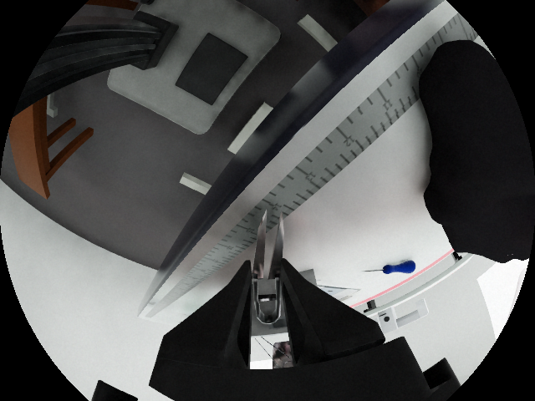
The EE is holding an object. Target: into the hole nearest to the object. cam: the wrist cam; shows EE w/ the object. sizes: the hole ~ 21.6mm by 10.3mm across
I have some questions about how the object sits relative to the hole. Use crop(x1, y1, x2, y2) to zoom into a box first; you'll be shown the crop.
crop(200, 260, 310, 370)
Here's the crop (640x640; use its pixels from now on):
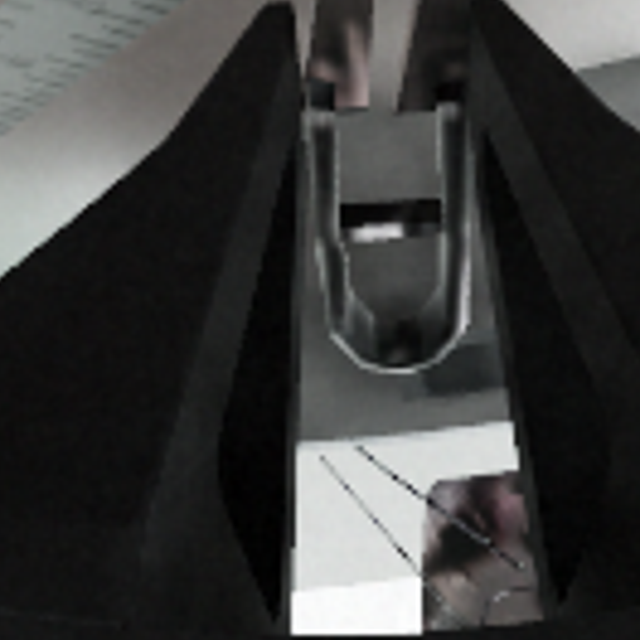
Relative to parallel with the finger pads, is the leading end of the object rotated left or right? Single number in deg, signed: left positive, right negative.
+1
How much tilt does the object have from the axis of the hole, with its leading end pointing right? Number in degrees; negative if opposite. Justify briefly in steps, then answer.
Leading end at (397, 351)
50 mm back along its center line: (397, 167)
If it were straight, that would be at (282, 305)
The difference has a component of 99.6 px right
At about 8.18 px/mm, that's 99.6 / 8.18 = 12.2 mm
Its back end leans asin(12.2 / 50) = 14° that way, so its leading end points left
=> -14
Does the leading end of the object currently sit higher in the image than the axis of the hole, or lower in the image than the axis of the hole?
Higher
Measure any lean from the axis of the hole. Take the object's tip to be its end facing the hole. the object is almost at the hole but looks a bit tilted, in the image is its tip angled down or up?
its tip is angled down.
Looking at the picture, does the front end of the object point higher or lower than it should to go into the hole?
lower
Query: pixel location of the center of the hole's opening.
(465, 362)
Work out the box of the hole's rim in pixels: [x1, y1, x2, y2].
[395, 321, 538, 401]
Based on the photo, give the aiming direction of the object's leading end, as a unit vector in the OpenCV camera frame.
[0.00, 0.90, 0.43]
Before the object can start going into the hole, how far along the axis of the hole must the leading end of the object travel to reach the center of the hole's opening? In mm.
Hard to tell when looking along the axis: probably 0 to 17 mm. A side view would settle it.
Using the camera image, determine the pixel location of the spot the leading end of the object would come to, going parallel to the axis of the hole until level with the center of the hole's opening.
(404, 354)
